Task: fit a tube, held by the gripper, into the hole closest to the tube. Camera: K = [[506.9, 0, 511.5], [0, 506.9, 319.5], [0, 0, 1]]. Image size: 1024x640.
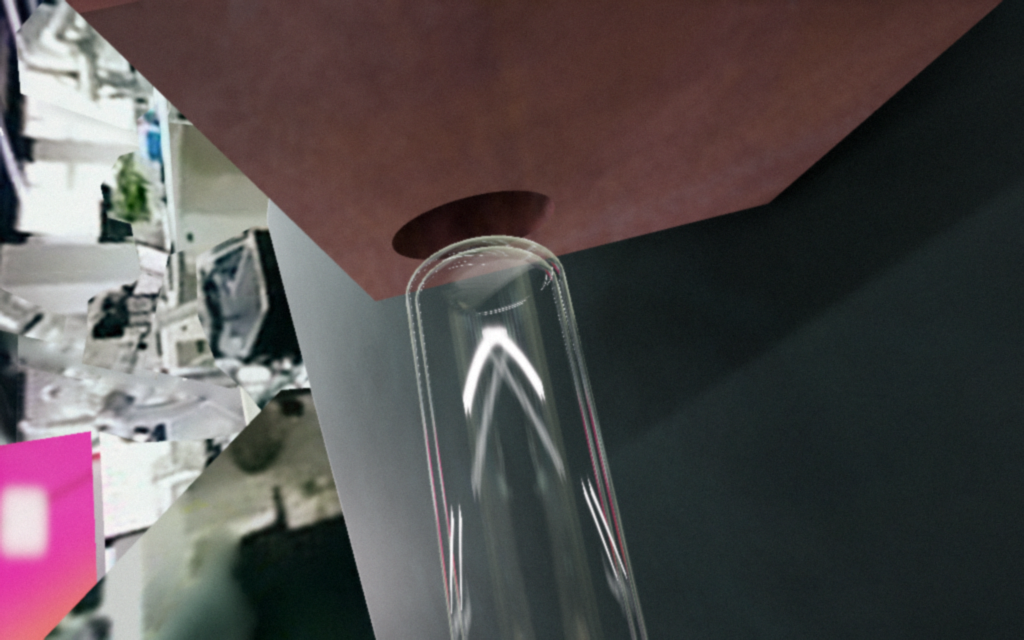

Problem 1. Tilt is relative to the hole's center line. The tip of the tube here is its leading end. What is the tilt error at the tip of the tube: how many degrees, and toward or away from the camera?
4° away from the camera

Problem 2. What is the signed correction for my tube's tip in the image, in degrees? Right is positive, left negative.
-4°

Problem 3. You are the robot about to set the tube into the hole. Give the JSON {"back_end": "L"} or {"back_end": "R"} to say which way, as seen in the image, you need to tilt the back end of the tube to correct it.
{"back_end": "R"}

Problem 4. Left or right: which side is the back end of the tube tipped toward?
Left

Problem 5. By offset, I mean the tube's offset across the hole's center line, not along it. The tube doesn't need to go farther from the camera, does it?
No, it doesn't.

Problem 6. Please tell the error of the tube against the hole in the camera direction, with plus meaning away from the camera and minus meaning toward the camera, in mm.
+2.3 mm

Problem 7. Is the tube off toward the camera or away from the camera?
away from the camera
